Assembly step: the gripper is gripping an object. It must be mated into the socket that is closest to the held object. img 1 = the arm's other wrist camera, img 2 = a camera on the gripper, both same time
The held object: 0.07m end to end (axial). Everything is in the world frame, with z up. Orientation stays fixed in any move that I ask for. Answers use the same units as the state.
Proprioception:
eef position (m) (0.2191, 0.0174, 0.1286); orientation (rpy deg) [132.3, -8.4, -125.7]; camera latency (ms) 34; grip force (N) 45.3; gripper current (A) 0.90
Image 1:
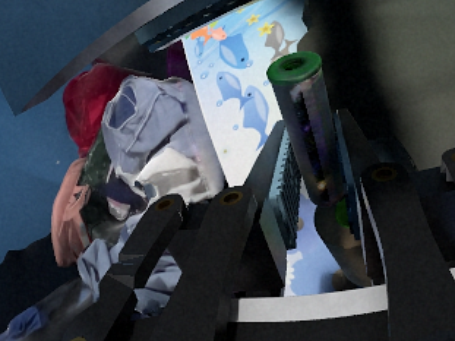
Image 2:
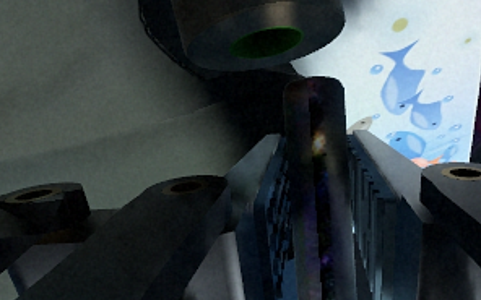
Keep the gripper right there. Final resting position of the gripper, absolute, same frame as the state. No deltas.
(0.2191, 0.0174, 0.1286)

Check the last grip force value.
45.3 N
